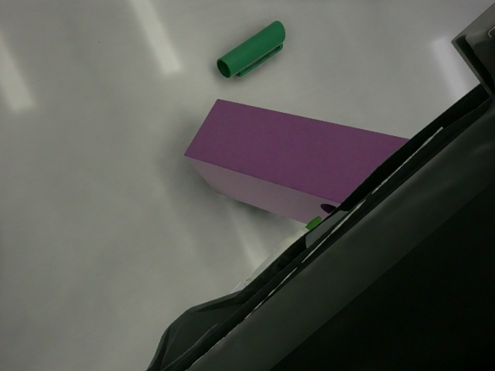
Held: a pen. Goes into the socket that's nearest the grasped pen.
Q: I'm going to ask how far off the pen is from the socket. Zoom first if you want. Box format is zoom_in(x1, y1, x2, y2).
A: zoom_in(280, 150, 380, 250)
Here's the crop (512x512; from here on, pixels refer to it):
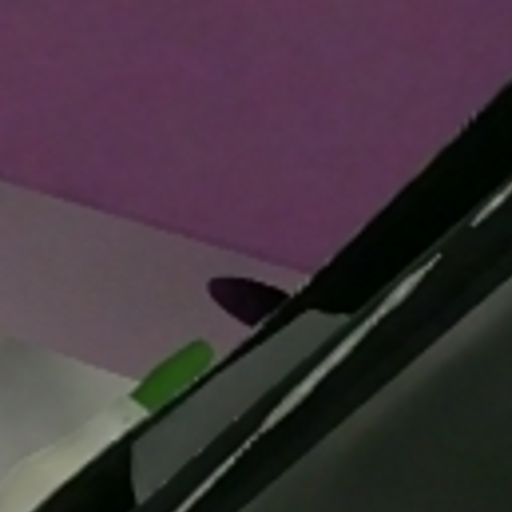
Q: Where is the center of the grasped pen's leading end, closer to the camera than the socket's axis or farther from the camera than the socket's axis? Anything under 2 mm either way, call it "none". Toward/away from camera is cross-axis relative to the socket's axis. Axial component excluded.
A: closer
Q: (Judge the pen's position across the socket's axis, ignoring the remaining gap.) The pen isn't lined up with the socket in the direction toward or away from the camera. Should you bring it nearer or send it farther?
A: Farther
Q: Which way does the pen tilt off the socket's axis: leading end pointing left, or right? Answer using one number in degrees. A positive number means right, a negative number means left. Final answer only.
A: 17
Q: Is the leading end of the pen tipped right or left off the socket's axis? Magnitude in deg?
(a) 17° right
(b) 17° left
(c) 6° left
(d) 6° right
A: a
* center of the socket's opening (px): (274, 313)
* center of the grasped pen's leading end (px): (208, 343)
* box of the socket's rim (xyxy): [207, 276, 343, 350]
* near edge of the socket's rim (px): (285, 291)
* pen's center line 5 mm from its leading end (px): (162, 394)
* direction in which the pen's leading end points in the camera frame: [0.69, -0.69, 0.24]
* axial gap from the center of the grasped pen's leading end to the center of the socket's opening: 5.8 mm
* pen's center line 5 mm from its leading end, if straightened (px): (179, 405)
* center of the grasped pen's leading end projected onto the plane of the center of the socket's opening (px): (241, 272)
